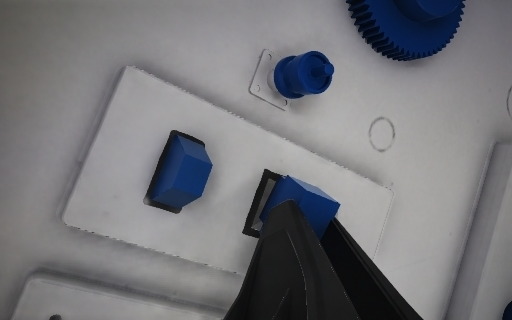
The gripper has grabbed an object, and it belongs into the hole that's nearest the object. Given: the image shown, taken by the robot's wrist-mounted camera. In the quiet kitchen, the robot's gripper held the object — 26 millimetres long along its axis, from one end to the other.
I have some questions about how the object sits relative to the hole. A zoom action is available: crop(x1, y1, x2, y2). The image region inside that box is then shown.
crop(210, 130, 320, 240)
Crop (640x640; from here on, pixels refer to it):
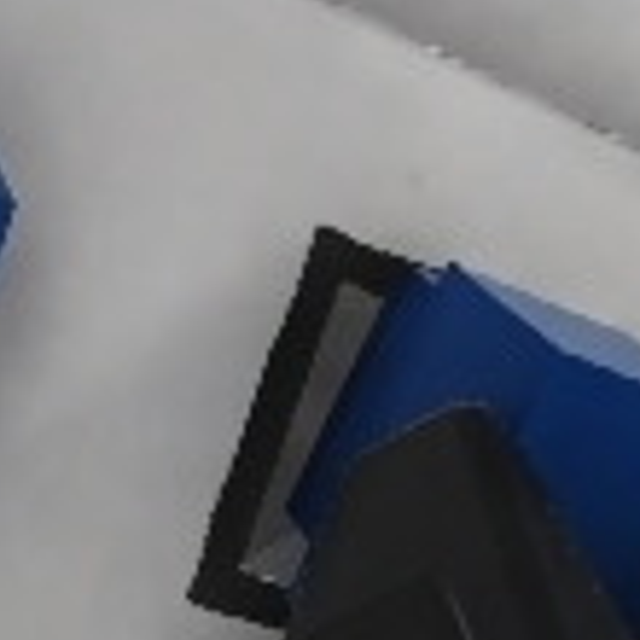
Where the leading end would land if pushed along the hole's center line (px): (376, 401)
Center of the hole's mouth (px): (357, 449)

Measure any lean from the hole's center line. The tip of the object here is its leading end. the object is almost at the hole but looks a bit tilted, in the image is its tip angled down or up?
its tip is angled up.
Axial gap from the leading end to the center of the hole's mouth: 2.8 mm

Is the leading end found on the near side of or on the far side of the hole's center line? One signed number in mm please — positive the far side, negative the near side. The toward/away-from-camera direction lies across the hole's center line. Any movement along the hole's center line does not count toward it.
0.4

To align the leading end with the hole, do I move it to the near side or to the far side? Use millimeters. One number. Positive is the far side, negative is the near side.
-0.4
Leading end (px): (399, 407)
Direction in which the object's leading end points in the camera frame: [-0.27, -0.24, 0.93]

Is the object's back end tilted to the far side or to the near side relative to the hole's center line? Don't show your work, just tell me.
Near side

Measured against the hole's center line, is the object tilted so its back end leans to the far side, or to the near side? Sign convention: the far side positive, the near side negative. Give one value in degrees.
-8
